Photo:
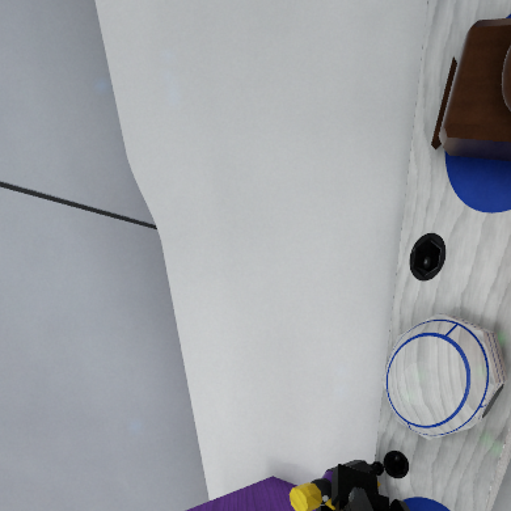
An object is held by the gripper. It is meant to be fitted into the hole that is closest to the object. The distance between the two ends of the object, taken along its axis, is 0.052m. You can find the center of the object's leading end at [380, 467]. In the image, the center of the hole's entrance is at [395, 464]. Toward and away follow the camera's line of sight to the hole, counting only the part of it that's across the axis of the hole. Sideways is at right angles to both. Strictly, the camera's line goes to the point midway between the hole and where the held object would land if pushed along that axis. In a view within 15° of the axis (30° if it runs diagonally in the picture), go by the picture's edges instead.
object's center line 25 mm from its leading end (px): [345, 481]
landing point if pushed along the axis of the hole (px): [381, 466]
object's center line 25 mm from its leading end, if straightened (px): [350, 483]
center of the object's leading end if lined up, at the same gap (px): [394, 465]
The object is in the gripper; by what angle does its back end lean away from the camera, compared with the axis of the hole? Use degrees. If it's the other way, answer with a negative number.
5
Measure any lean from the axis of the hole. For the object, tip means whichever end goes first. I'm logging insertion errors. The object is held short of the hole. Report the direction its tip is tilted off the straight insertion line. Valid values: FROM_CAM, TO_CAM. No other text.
TO_CAM
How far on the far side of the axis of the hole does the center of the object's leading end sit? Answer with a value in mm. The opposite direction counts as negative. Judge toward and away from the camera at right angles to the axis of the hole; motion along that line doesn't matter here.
8
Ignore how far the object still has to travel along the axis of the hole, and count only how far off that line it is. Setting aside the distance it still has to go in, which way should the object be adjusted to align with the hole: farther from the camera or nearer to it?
Nearer
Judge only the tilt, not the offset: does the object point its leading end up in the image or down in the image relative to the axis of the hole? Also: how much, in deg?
4° down
